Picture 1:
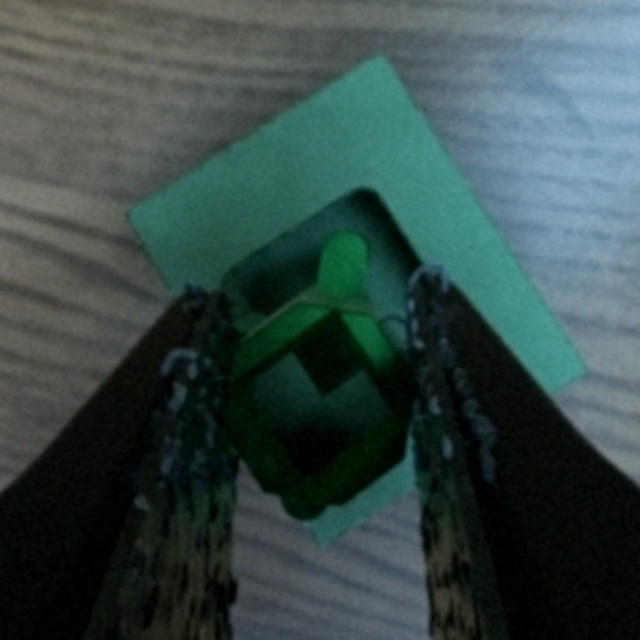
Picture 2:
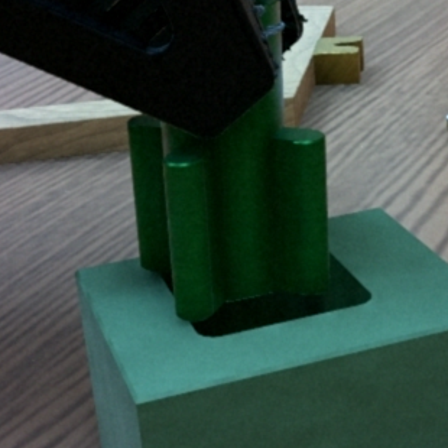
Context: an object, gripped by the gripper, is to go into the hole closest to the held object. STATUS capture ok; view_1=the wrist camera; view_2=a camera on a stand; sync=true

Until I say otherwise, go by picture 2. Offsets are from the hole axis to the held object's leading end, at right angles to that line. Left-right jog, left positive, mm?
-4.7 mm
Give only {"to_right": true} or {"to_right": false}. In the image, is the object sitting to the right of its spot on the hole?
{"to_right": false}
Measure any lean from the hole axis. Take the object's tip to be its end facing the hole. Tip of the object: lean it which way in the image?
Right
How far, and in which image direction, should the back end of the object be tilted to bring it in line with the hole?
1.9° to the left
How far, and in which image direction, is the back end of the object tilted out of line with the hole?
1.9° to the right
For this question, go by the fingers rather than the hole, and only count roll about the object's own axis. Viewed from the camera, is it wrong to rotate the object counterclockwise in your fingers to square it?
Yes
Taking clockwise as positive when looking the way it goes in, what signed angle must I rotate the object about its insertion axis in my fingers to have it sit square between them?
32.2°
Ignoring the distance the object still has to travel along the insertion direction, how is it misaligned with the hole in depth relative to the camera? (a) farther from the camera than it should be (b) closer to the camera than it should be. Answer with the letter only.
a
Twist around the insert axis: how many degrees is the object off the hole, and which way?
3.0°, counterclockwise
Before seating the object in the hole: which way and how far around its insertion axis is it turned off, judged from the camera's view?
counterclockwise 3.0°
